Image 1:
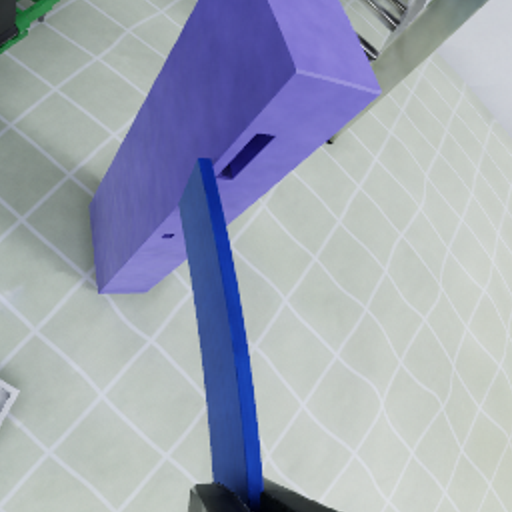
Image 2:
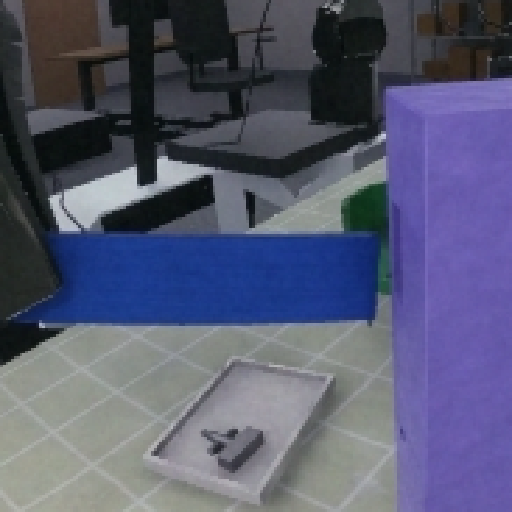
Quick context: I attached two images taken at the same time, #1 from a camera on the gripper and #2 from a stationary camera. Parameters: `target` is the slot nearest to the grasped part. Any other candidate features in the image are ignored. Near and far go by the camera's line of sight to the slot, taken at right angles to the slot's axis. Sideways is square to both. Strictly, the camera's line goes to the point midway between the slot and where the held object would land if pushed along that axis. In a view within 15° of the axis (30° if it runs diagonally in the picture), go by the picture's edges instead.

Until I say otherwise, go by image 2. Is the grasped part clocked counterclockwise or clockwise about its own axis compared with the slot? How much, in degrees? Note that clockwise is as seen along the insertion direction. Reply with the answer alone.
Counterclockwise, 8°
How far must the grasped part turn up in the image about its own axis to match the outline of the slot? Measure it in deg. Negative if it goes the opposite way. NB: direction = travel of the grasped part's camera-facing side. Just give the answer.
-8
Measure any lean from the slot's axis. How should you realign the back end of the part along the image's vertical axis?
Tilt it down
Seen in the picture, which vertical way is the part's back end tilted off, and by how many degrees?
Up, 7°
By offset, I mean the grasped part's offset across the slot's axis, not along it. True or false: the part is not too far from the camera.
False
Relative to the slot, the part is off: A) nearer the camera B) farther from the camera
B
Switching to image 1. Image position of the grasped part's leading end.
(193, 182)
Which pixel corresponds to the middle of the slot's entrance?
(243, 158)
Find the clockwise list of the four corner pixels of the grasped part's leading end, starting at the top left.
(197, 157), (211, 157), (190, 204), (177, 204)
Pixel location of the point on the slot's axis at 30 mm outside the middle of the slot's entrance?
(265, 259)
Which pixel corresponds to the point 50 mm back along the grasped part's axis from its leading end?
(222, 350)
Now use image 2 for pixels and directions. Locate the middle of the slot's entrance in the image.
(397, 254)
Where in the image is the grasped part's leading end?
(376, 276)
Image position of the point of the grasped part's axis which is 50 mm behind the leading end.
(184, 279)
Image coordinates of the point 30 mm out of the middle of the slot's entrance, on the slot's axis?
(273, 274)
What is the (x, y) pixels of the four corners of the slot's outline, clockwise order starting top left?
(392, 200), (400, 210), (402, 307), (395, 294)
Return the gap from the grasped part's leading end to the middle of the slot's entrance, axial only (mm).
2.6 mm
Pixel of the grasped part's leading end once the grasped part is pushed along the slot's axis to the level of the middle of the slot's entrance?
(386, 274)
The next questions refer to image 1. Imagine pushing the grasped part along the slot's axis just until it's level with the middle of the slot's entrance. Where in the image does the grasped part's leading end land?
(192, 174)
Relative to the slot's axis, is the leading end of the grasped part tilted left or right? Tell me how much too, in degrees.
Left, 1°
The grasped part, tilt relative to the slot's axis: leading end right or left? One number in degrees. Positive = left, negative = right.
1
